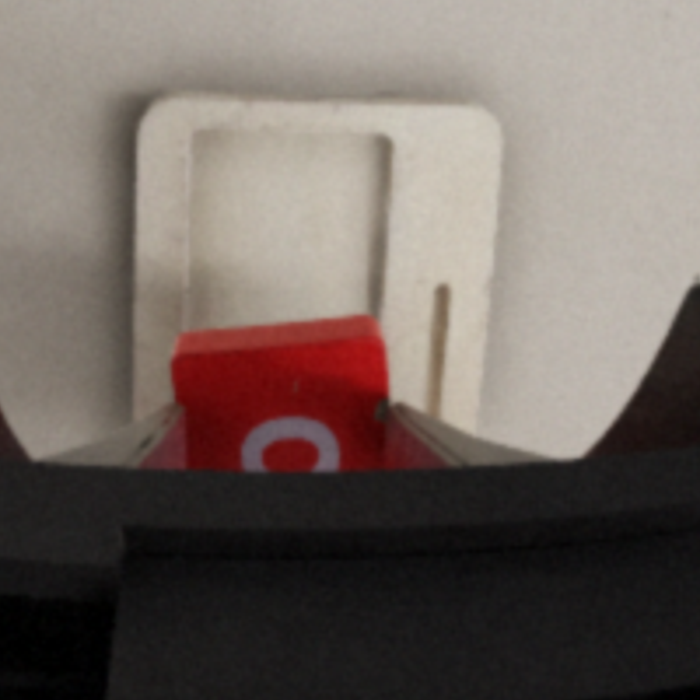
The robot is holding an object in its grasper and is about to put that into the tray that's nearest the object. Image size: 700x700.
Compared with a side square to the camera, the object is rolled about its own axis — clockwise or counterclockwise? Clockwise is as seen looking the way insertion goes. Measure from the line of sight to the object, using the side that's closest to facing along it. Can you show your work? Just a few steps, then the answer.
Across its leading end, its midline runs from (186, 422) to (386, 403)
Square to the camera, that would run from (185, 415) to (387, 409)
So it's rolled about 4° counterclockwise
=> counterclockwise
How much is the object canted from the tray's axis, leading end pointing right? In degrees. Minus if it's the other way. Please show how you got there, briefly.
Leading end at (286, 413)
10 mm back along its center line: (287, 443)
If it were straight, that would be at (287, 443)
The difference has a component of 0.4 px left
At about 6.8 px/mm, that's 0.4 / 6.8 = 0.1 mm
Its rear end leans asin(0.1 / 10) = 1° that way, so its leading end points right
=> 1
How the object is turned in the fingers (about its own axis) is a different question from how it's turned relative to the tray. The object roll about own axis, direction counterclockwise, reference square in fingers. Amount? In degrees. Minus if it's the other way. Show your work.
Across its leading end, its midline runs from (186, 422) to (386, 403)
Square in the fingers, that would run from (185, 412) to (386, 412)
So it's rolled about 6° counterclockwise
=> 6
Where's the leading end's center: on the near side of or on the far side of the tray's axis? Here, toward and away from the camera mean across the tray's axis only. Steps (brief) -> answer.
Leading end at (286, 413), tray at (283, 324)
Gap along the axis ≈ 21.0 mm
Pushed straight in, it lands at (283, 360)
Its miss has a component of 36.2 px to the far side
Scale that way ≈ 5.19 px/mm
Offset = 36.2 / 5.19 = 7.0 mm
=> far side
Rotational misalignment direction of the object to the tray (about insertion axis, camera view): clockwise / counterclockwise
counterclockwise
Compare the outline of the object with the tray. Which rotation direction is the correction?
Clockwise
